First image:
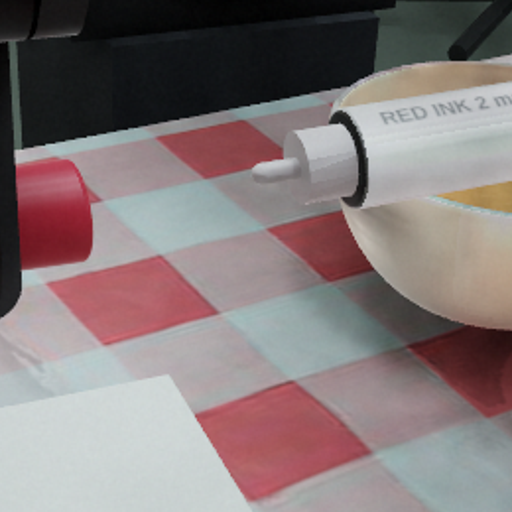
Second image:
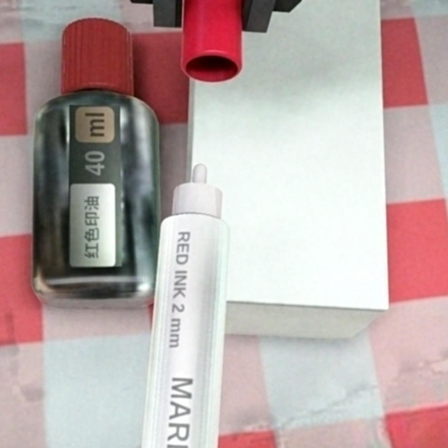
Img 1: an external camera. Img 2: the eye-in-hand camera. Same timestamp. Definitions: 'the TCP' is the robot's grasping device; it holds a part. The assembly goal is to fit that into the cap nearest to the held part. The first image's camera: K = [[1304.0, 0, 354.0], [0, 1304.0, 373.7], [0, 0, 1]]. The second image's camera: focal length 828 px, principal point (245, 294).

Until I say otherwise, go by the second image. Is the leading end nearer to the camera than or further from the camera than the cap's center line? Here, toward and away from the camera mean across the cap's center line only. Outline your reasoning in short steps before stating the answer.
The second image: leading end at (200, 164), cap at (211, 68)
The first image: leading end at (251, 175), cap at (78, 210)
Let g be the gap along the axis, d the offset away from the second image's camera, and s the offset to the right in the second image
s ≈ -2.2 mm
In the second image it looks 20.0 mm out along the axis: 0.88 g + 0.48 d = 20.0
In the first image it looks -1.3 mm across the axis (down is positive): 0.85 d - 0.53 s = -1.3
Solving: g = 24.3 mm, d = -2.9 mm
=> Nearer

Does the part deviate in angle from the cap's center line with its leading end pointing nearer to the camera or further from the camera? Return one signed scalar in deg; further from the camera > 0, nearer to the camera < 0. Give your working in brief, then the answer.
If it were straight, the part would be seen about 68° from end-on
It's seen about 64° from end-on
Its rear end leans 68 - 64 = 4° nearer to the camera, so its leading end points further from the camera
=> 4
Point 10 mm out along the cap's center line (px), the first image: (148, 200)
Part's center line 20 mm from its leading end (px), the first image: (379, 154)
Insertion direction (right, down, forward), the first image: [-0.88, 0.19, -0.43]
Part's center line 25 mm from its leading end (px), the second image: (192, 272)
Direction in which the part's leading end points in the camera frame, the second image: [0.05, -0.95, 0.30]
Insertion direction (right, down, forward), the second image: [0.00, -0.97, 0.23]
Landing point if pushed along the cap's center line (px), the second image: (202, 62)
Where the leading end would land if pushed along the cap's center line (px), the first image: (83, 199)

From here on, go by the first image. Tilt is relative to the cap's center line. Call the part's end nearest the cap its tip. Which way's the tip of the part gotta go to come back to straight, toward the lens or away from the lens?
Toward

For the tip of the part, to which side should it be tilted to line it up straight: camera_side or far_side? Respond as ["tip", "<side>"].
["tip", "camera_side"]

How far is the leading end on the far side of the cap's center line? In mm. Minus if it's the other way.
-3.4

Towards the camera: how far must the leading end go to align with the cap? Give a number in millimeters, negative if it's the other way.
-3.4
